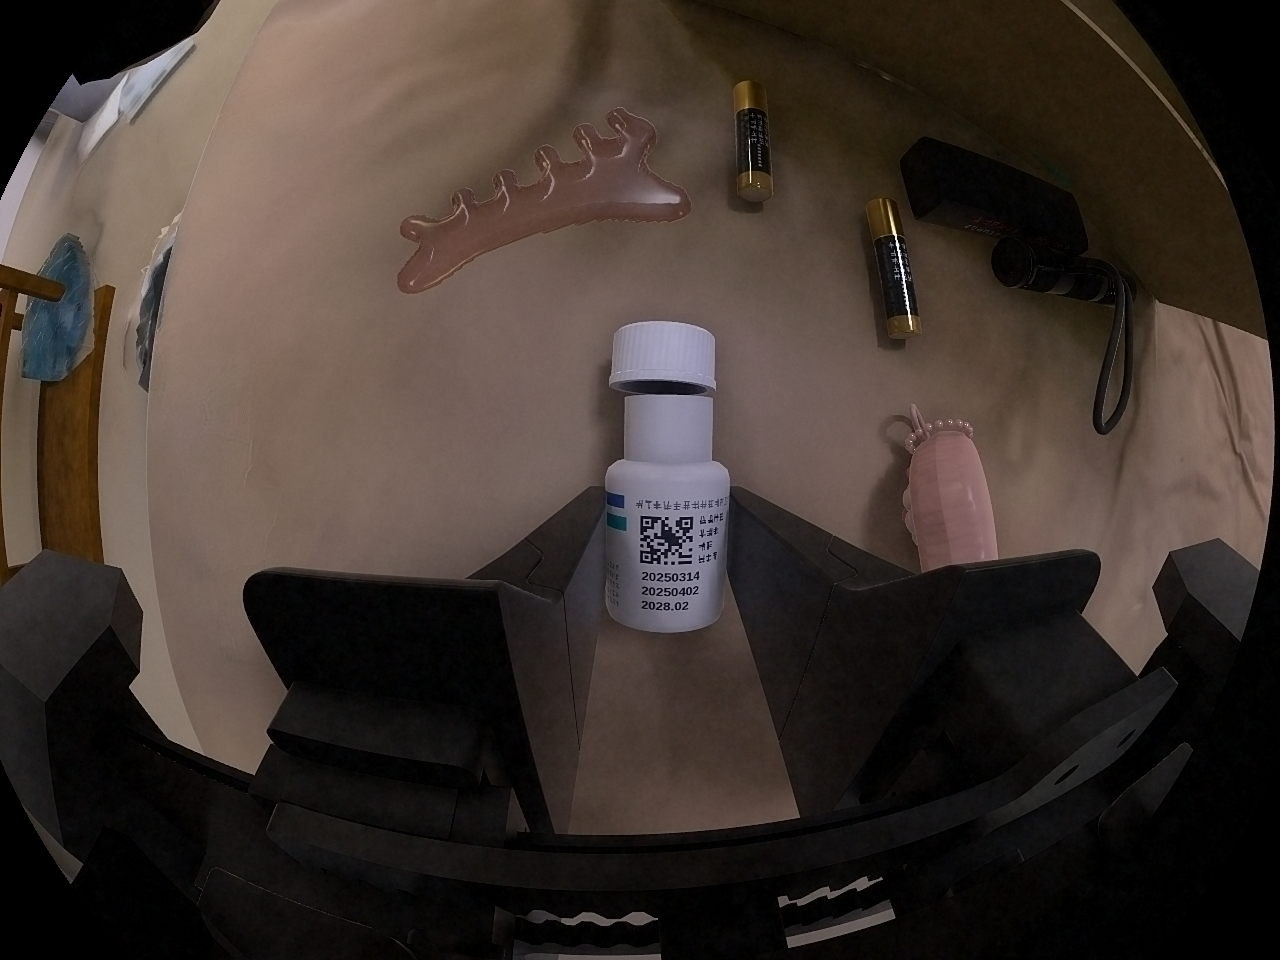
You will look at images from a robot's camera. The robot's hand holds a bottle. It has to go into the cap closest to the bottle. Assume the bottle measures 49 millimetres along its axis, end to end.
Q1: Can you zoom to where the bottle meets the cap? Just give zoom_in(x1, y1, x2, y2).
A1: zoom_in(460, 260, 840, 640)
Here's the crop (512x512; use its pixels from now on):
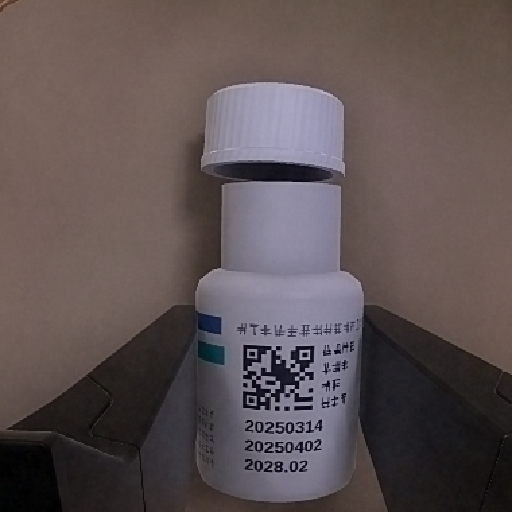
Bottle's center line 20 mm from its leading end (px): (279, 310)
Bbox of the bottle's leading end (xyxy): [222, 181, 340, 189]
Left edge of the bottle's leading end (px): (222, 185)
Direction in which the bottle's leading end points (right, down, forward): [0.01, -0.99, -0.10]
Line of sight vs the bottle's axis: 86 deg
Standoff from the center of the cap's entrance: 3.2 mm
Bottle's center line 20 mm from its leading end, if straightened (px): (275, 310)
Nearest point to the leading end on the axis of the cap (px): (271, 191)
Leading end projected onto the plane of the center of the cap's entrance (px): (282, 166)
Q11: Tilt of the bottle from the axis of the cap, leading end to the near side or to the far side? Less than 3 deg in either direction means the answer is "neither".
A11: Near side
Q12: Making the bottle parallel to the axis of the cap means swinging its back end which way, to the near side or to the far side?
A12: Near side
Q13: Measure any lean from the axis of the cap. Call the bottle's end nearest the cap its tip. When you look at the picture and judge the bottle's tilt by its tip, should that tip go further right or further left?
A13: The tip should go further right.
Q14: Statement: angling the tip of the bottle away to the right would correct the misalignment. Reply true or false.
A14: true
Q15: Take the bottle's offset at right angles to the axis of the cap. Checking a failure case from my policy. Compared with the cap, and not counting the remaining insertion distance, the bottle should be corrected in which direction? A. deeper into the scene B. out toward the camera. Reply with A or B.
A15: A
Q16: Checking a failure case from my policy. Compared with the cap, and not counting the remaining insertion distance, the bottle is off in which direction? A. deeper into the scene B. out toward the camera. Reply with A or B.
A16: B
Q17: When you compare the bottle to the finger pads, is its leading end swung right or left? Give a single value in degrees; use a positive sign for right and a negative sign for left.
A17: 0
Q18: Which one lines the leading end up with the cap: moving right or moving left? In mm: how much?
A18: 1.5 mm left
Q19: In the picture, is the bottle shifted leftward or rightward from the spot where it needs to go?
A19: It's shifted rightward.
